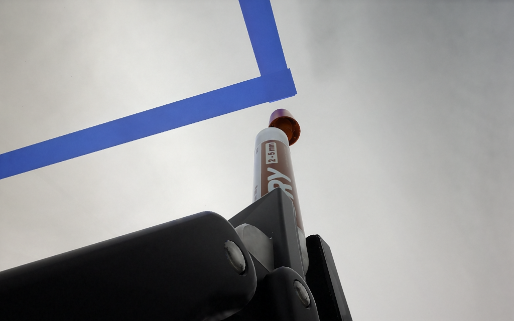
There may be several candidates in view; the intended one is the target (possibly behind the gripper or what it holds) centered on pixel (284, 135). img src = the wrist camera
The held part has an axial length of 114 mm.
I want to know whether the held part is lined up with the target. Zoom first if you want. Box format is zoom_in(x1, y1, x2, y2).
zoom_in(220, 80, 320, 180)
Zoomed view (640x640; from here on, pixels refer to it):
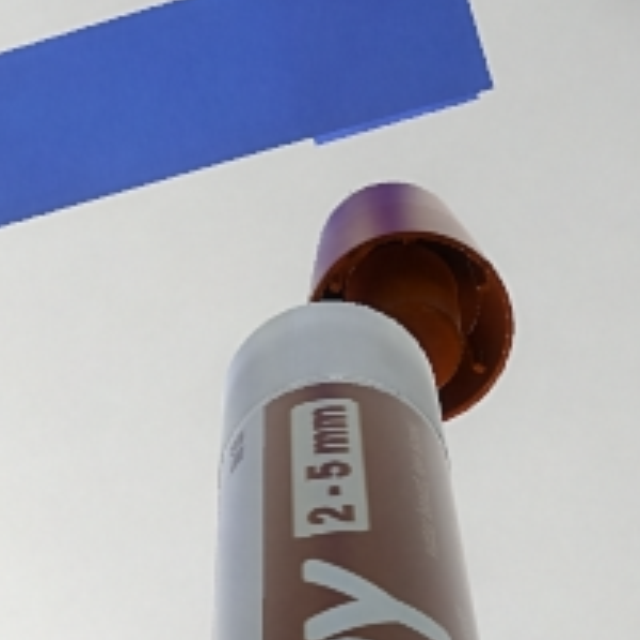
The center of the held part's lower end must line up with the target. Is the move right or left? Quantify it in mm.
8 mm right
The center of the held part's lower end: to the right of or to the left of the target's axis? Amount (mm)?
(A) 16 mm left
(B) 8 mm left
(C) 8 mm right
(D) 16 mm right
B
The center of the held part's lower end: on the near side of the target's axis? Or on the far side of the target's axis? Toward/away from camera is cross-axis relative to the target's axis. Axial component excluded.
Near side
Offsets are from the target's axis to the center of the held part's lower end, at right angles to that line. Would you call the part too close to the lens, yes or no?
Yes
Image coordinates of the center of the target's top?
(413, 353)
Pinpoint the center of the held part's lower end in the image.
(329, 400)
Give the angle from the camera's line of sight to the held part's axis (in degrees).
23
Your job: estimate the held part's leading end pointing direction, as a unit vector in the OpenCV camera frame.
[0.01, -0.44, 0.90]
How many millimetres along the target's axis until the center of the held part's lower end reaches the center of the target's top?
13 mm
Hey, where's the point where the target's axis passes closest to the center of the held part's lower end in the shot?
(427, 410)
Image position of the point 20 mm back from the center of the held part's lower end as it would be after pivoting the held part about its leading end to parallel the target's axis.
(342, 502)
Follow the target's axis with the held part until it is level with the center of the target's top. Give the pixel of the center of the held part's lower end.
(322, 343)
